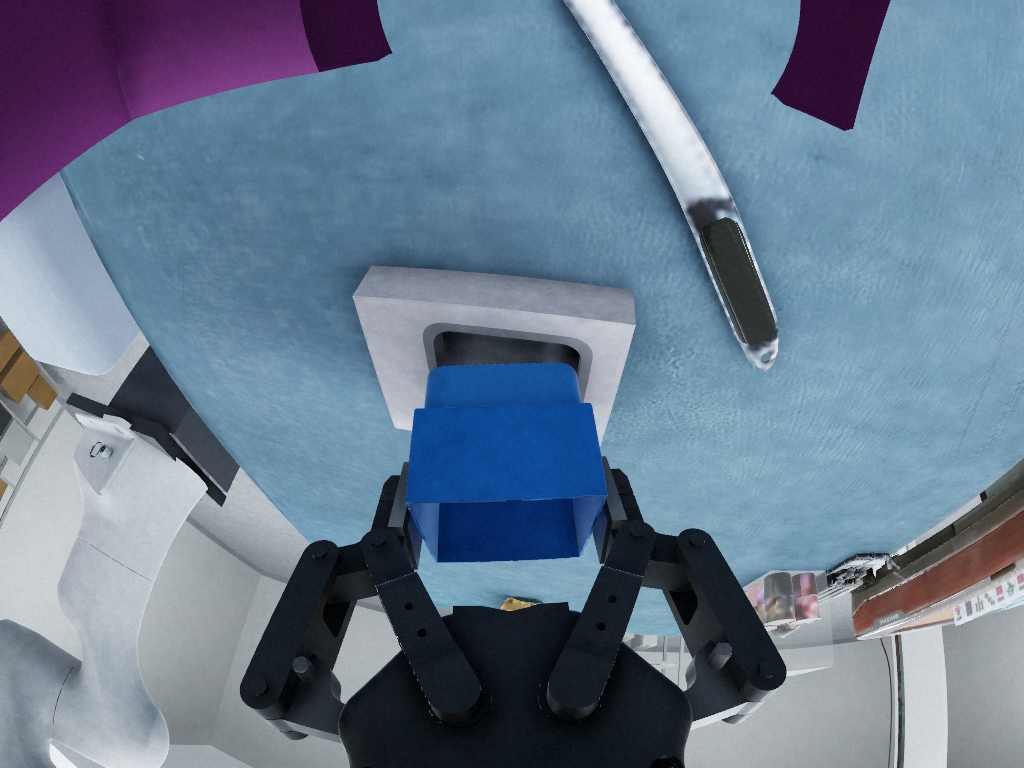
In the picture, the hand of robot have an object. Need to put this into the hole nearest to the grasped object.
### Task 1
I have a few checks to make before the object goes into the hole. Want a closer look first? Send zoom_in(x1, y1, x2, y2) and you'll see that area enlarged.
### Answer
zoom_in(350, 250, 650, 550)
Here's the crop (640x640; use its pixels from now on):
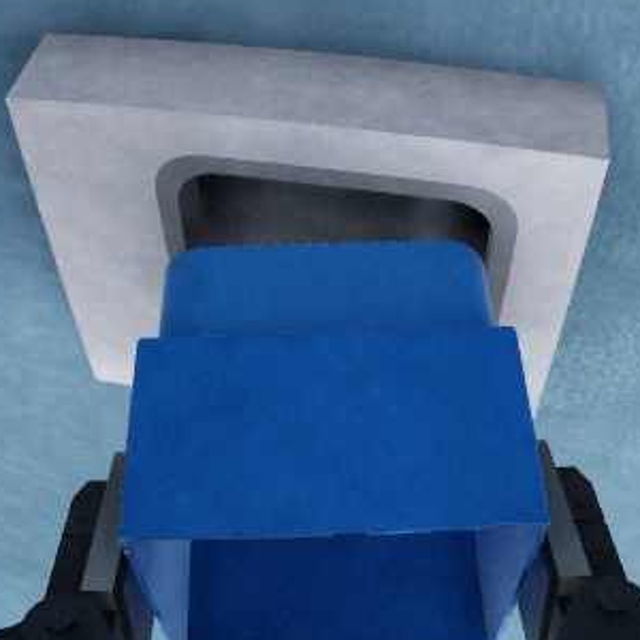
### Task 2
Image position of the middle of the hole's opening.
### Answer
(332, 292)
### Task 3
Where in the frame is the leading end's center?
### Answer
(325, 341)
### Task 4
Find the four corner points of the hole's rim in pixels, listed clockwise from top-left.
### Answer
(172, 168), (499, 206), (464, 393), (205, 358)
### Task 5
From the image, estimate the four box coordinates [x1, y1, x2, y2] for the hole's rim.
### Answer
[172, 168, 499, 393]
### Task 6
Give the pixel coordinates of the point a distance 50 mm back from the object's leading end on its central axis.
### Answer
(334, 572)
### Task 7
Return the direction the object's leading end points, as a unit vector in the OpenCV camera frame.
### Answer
[-0.04, -0.76, 0.64]
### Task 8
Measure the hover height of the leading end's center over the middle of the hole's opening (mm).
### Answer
10.5 mm
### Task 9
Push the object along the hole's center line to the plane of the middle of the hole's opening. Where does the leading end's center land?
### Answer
(334, 301)
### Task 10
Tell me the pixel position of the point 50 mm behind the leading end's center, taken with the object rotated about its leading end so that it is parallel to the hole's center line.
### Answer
(277, 569)
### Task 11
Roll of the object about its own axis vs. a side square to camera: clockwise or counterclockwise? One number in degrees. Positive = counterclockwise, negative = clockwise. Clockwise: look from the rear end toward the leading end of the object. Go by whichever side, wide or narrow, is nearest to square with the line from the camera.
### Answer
0
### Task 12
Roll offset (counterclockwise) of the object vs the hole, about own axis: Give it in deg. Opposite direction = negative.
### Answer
0
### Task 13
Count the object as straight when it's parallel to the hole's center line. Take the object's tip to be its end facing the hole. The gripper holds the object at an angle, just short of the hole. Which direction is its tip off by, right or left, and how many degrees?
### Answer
Left, 11 degrees
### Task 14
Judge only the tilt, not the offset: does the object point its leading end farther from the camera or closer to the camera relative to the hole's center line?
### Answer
farther
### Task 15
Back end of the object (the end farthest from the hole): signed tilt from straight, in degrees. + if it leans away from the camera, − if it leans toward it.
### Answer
-2°
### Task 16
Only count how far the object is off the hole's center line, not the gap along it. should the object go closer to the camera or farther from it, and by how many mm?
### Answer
closer to the camera, 2.8 mm
